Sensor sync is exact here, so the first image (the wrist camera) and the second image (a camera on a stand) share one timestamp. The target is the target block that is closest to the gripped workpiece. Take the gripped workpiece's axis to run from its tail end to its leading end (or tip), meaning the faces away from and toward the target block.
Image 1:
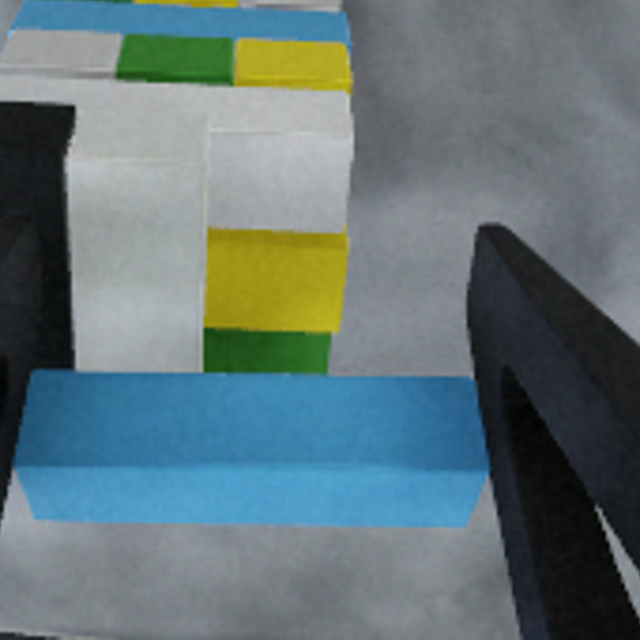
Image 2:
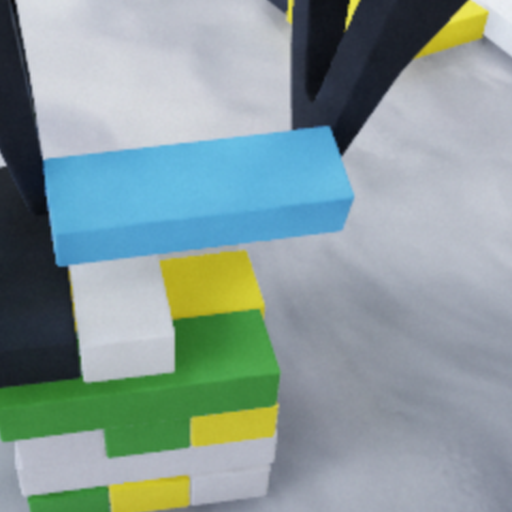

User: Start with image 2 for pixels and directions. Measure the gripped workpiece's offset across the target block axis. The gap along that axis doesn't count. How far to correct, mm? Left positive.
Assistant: -3 mm
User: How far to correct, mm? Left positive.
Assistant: -3 mm
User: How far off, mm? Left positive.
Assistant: 3 mm
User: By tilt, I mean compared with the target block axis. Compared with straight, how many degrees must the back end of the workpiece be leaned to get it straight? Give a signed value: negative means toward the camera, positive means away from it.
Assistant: +13°
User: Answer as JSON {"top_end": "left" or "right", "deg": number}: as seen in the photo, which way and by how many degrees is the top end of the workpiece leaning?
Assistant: {"top_end": "right", "deg": 4}
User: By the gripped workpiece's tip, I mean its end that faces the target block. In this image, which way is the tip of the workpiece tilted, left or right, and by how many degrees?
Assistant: Left, 4 degrees
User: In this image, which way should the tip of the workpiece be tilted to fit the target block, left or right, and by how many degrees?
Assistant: Right, 4 degrees
